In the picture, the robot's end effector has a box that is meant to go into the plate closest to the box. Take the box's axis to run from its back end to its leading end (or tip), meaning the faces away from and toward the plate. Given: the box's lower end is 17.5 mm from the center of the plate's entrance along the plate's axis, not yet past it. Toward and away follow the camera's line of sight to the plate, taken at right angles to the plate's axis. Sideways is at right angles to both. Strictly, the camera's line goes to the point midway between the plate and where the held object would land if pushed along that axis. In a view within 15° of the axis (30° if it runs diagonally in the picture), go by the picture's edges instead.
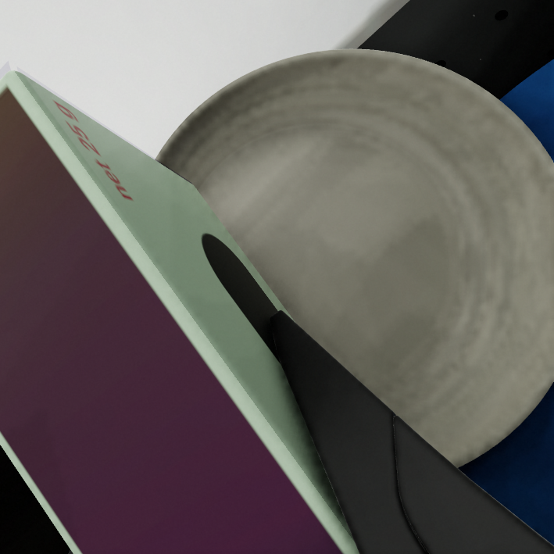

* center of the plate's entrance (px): (284, 258)
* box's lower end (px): (241, 323)
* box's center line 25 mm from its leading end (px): (226, 353)
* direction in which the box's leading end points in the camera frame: [0.12, -0.05, 0.99]
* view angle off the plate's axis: 11 degrees
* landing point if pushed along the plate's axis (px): (254, 314)
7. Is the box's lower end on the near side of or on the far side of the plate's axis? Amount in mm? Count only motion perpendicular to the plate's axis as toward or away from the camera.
24.0 mm to the far side
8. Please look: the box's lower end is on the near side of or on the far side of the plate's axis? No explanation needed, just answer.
far side
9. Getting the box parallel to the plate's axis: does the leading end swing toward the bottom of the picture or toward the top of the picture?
down
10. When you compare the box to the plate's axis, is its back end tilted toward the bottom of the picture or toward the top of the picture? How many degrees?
9 degrees down
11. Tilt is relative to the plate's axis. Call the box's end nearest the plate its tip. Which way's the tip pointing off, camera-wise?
Away from the camera.
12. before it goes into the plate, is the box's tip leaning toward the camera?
no
